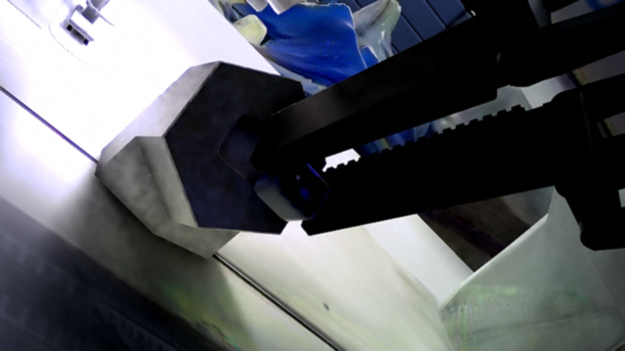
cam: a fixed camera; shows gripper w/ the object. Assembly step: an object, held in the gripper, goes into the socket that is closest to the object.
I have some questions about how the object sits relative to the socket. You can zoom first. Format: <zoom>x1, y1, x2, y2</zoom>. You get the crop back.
<zoom>130, 80, 370, 320</zoom>
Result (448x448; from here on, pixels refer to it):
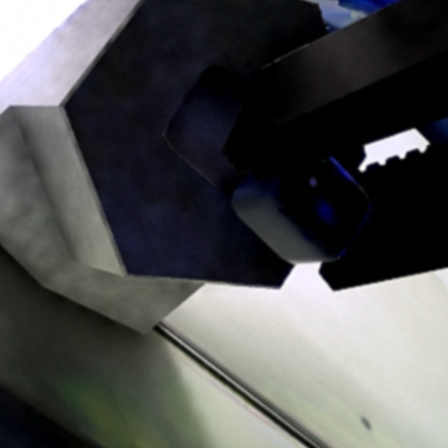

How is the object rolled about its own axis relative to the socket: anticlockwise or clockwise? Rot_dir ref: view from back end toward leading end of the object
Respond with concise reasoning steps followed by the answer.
Across its leading end, its midline runs from [243, 173] to [311, 239]
Matched to the socket, that would run from [241, 176] to [313, 236]
So it's rolled about 5° clockwise
=> clockwise

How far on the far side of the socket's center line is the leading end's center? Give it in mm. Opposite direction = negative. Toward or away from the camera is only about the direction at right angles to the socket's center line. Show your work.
Leading end at [277, 207], socket at [227, 133]
Gap along the axis ≈ 13.8 mm
Pushed straight in, it lands at [237, 201]
Its miss has a component of 16.9 px further from the camera
Scale that way ≈ 5.03 px/mm
Offset = 16.9 / 5.03 = 3.4 mm
=> 3.4

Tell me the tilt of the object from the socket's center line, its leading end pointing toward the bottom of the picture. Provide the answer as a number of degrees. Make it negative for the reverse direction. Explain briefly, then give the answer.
Leading end at [277, 207]
10 mm back along its center line: [312, 202]
If it were straight, that would be at [310, 211]
The difference has a component of 9.8 px toward the top of the picture
At about 6.27 px/mm, that's 9.8 / 6.27 = 1.6 mm
Its back end leans asin(1.6 / 10) = 9° that way, so its leading end points toward the bottom of the picture
=> 9

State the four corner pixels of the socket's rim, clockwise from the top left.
[213, 55], [294, 131], [240, 209], [155, 135]

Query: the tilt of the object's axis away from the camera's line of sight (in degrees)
33

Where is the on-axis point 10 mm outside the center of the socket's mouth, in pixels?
[255, 134]

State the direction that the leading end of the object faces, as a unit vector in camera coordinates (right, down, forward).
[-0.59, 0.10, 0.80]

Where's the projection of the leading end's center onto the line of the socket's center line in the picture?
[267, 135]
